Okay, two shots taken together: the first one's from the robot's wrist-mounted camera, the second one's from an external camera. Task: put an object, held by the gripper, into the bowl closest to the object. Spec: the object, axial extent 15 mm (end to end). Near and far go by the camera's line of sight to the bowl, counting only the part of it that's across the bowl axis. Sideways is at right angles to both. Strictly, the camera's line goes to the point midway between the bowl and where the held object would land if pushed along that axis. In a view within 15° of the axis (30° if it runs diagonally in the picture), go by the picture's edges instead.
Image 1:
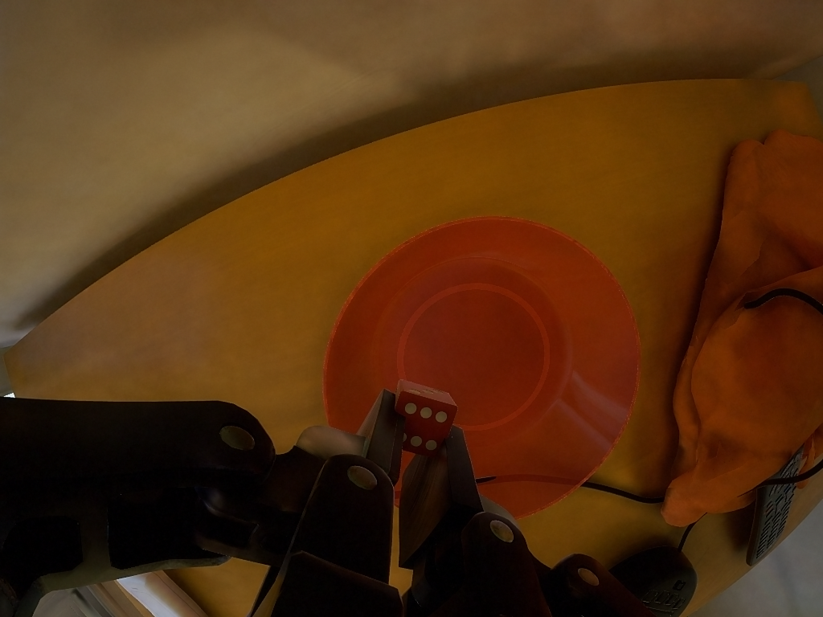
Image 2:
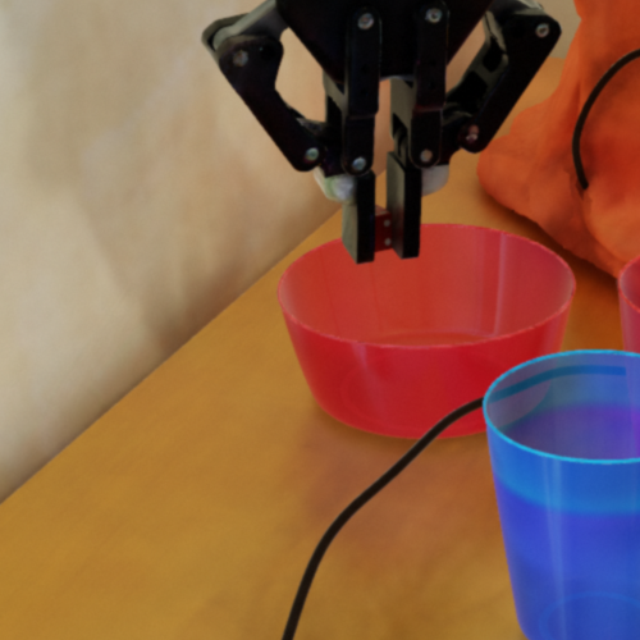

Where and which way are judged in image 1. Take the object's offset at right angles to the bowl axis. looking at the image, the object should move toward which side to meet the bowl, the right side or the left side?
the right side
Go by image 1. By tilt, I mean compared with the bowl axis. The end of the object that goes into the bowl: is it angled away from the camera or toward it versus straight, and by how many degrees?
Away from the camera, 3°
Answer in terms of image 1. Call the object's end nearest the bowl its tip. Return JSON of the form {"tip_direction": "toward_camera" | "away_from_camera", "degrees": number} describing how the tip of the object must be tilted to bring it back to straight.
{"tip_direction": "toward_camera", "degrees": 3}
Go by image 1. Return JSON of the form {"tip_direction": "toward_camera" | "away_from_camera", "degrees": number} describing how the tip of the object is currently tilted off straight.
{"tip_direction": "away_from_camera", "degrees": 3}
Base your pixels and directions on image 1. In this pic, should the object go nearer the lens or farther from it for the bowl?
Farther
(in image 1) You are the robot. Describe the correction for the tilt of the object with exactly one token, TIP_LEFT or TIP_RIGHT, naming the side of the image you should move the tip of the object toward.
TIP_RIGHT
